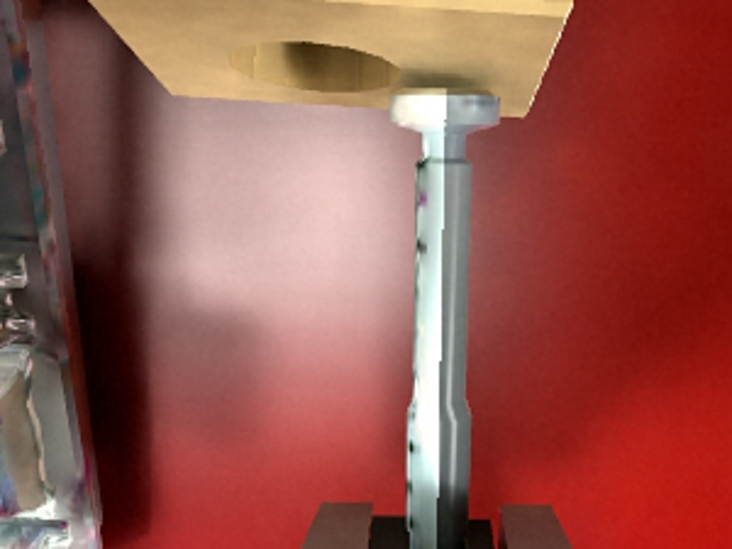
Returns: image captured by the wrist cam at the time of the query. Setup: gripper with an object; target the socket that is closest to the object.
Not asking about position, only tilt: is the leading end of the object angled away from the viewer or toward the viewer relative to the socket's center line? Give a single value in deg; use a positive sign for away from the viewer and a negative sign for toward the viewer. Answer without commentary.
-12
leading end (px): [445, 89]
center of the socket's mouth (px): [315, 68]
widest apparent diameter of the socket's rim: 175 px
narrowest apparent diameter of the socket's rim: 48 px
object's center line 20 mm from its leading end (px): [435, 396]
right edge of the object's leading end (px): [500, 91]
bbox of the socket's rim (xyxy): [226, 41, 400, 92]
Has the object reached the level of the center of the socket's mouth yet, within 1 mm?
yes
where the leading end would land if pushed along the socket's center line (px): [445, 77]
